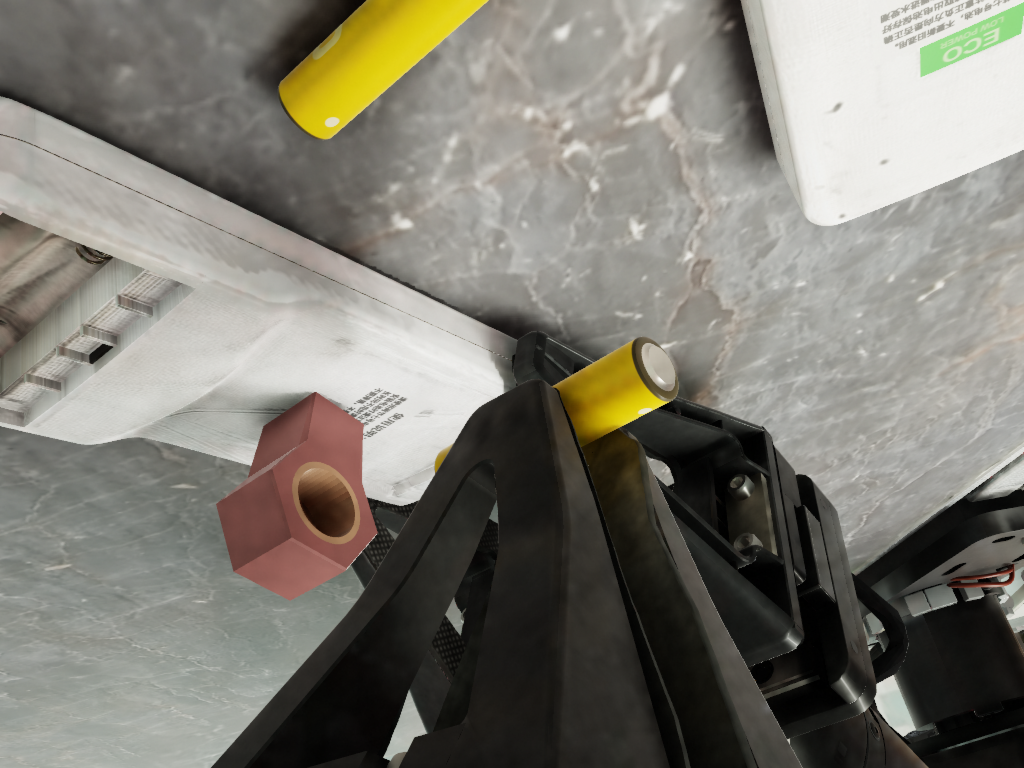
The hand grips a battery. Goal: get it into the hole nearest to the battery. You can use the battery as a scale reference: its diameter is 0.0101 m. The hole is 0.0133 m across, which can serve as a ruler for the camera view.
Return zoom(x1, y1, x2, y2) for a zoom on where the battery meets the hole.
zoom(160, 228, 700, 768)
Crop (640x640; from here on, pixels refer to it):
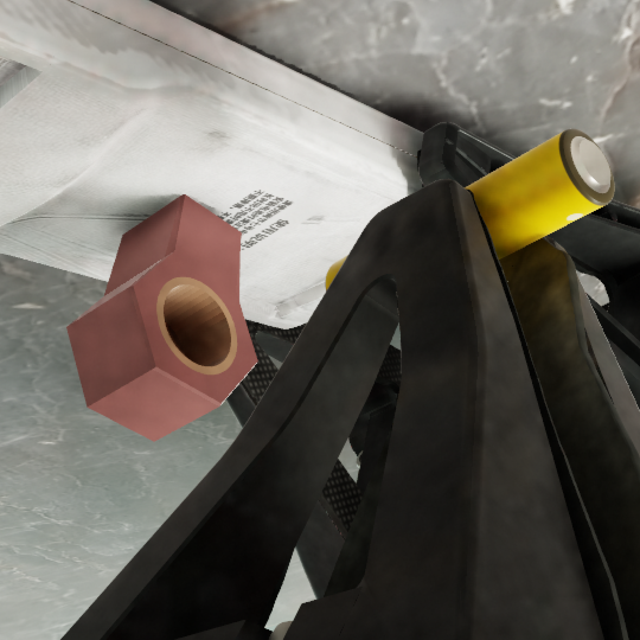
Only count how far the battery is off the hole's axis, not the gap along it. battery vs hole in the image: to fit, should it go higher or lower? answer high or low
high
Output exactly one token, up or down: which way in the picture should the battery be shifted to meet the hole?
up
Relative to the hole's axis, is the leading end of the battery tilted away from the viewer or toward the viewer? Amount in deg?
away, 6.9°
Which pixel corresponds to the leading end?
(345, 297)
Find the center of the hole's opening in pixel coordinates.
(198, 325)
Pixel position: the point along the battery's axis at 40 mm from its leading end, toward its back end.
(571, 175)
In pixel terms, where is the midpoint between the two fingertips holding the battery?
(462, 240)
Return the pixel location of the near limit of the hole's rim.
(171, 339)
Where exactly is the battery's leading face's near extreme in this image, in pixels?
(325, 310)
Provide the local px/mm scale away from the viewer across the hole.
4.4
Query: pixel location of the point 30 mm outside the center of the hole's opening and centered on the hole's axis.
(345, 237)
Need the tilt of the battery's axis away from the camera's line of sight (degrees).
50.0°
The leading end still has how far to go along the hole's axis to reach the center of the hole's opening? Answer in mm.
25 mm
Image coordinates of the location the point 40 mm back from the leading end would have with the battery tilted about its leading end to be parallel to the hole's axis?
(583, 164)
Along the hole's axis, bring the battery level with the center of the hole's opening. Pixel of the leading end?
(220, 367)
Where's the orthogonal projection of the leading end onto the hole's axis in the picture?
(320, 252)
